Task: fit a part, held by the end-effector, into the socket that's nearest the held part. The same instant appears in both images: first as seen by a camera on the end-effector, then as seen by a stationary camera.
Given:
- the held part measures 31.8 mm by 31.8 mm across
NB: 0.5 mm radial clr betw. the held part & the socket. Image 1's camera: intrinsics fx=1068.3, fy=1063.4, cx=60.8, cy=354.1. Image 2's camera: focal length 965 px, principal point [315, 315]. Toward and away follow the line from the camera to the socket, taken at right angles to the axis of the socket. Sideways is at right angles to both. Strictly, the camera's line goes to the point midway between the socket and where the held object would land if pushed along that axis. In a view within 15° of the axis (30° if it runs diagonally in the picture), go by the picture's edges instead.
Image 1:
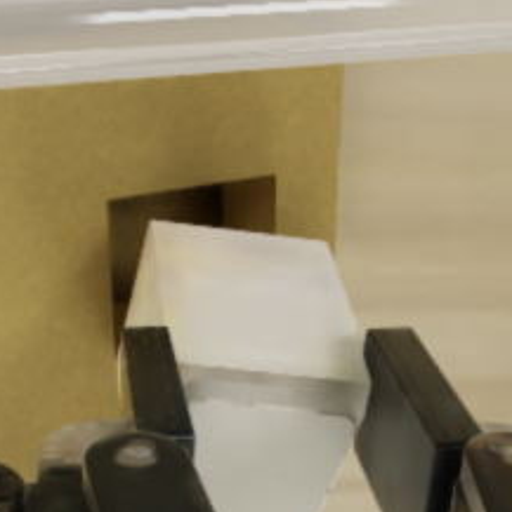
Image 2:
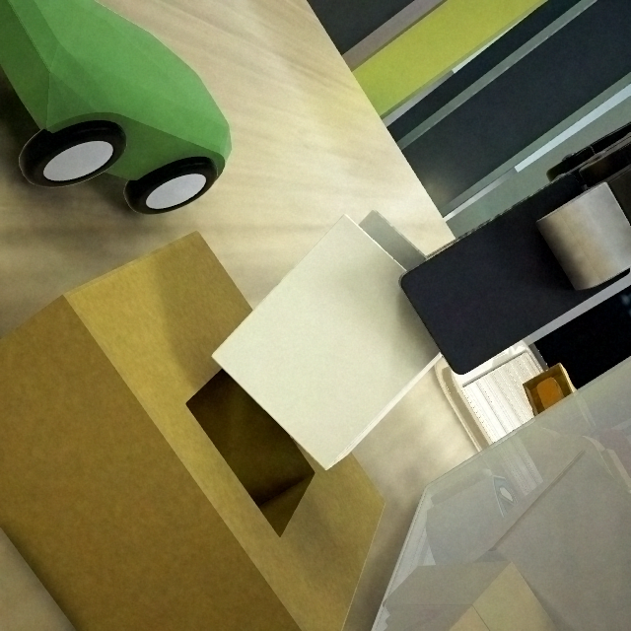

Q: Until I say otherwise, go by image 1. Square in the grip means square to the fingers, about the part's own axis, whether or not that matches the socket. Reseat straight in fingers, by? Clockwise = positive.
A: -9.7°

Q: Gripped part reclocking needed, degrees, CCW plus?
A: +9.7°

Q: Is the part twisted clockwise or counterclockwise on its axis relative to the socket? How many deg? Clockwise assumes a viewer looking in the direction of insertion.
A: 10.8° clockwise

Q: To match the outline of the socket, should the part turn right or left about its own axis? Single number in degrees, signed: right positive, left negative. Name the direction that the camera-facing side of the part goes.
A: -10.8

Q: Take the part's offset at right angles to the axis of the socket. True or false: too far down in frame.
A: True

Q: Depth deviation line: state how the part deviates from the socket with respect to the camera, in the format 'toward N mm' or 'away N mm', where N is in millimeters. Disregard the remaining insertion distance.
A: away 2.7 mm
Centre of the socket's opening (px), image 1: [194, 269]
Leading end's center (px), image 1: [217, 302]
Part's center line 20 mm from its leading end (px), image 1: [231, 372]
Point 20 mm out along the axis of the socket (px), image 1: [235, 310]
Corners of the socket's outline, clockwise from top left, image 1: [106, 200], [276, 174], [272, 332], [115, 361]
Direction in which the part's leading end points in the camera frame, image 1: [-0.01, -0.64, 0.77]
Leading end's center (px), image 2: [282, 409]
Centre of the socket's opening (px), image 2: [255, 441]
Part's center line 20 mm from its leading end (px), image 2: [348, 340]
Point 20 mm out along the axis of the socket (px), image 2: [330, 395]
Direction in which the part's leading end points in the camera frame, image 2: [-0.68, 0.73, 0.07]
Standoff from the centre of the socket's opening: 9.7 mm
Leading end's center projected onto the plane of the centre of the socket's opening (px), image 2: [246, 431]
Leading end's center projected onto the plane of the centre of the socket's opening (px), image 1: [198, 283]

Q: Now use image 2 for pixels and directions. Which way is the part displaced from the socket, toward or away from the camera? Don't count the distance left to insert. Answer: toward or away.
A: toward
